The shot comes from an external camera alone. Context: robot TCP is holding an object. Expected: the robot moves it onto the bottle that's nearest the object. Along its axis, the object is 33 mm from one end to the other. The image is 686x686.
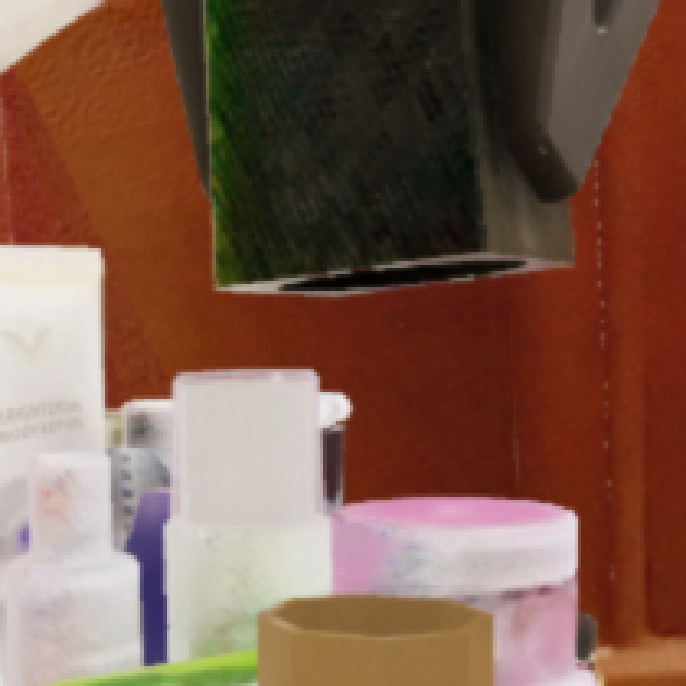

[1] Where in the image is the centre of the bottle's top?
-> (373, 614)
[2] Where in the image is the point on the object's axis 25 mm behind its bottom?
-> (384, 30)
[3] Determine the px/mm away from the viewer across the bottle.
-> 2.0
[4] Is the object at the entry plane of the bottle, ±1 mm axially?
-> No
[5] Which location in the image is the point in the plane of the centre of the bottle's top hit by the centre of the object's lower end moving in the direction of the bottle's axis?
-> (398, 601)
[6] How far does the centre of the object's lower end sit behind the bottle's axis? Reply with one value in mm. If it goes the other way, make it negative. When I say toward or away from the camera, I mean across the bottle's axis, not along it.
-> +6.9
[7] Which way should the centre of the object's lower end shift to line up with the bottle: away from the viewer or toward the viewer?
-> Toward
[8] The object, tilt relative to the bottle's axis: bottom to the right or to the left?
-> Right
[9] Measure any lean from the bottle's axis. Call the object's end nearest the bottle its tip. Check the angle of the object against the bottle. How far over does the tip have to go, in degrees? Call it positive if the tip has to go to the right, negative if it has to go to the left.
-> -3°
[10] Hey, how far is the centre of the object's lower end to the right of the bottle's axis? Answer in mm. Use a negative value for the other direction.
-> +2.6
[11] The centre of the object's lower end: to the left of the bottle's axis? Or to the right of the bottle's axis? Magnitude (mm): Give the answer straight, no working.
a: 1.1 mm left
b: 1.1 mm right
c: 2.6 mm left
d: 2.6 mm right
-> d
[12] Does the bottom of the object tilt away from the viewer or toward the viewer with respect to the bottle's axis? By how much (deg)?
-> Toward, 2°
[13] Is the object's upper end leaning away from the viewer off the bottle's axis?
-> Yes
